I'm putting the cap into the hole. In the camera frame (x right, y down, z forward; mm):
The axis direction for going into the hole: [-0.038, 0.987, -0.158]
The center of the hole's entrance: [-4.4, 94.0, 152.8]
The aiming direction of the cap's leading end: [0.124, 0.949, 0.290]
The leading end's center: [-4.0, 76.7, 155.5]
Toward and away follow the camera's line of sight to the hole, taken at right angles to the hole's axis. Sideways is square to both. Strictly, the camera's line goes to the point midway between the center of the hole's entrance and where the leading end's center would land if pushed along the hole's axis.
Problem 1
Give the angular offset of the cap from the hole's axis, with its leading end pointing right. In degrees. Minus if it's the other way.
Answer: 9
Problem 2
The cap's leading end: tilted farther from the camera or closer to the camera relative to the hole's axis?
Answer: Farther
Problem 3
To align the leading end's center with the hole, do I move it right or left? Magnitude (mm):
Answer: 0.2 mm right
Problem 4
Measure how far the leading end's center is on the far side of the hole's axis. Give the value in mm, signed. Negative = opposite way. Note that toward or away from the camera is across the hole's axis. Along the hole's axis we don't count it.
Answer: -0.1
